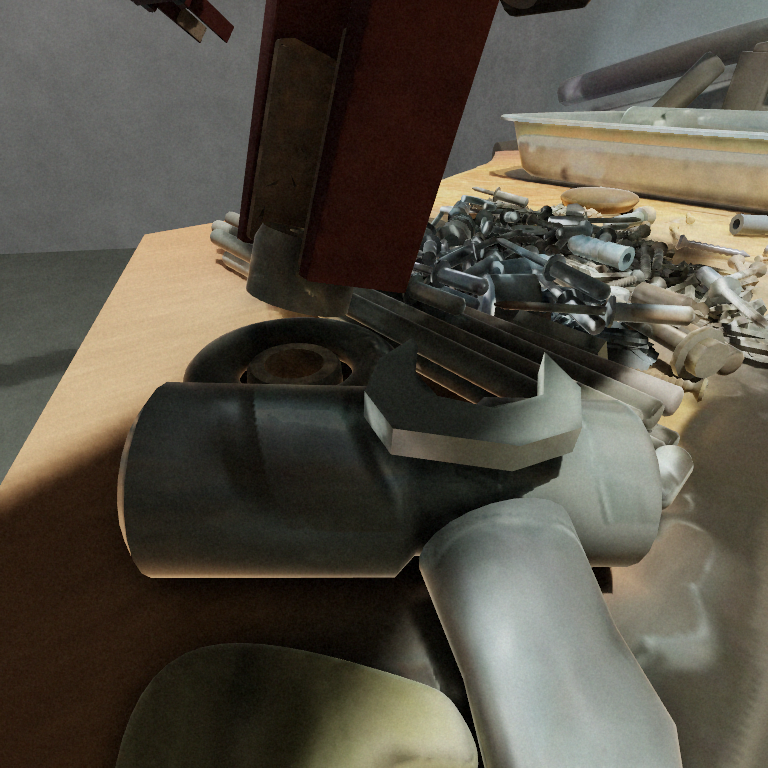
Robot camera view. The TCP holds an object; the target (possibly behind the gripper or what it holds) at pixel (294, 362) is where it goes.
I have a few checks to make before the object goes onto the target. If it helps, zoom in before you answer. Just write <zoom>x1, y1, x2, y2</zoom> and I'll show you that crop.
<zoom>250, 260, 440, 450</zoom>
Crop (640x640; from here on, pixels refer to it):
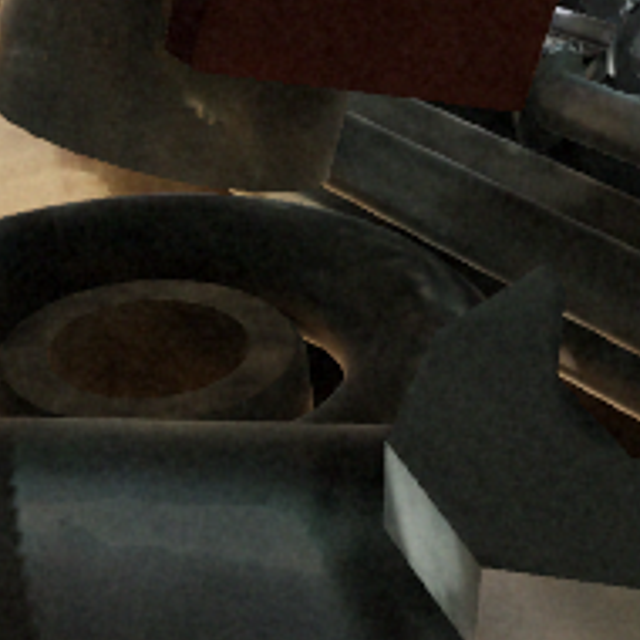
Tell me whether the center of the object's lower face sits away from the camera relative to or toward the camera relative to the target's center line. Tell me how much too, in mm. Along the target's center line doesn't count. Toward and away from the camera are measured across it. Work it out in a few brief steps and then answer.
Leading end at (162, 132), target at (150, 346)
Gap along the axis ≈ 15.3 mm
Pushed straight on, it lands at (177, 336)
Its miss has a component of 8.2 px away from the camera
Scale that way ≈ 6.94 px/mm
Offset = 8.2 / 6.94 = 1.2 mm
Answer: 1.2 mm away
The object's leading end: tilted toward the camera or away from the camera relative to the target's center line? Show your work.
If it were straight, the object would be seen about 68° from end-on
It's seen about 76° from end-on
Its upper end leans 76 - 68 = 8° away from the camera, so its leading end points toward the camera
Answer: Toward
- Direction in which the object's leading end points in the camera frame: [-0.27, 0.90, 0.35]
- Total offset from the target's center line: 2.3 mm
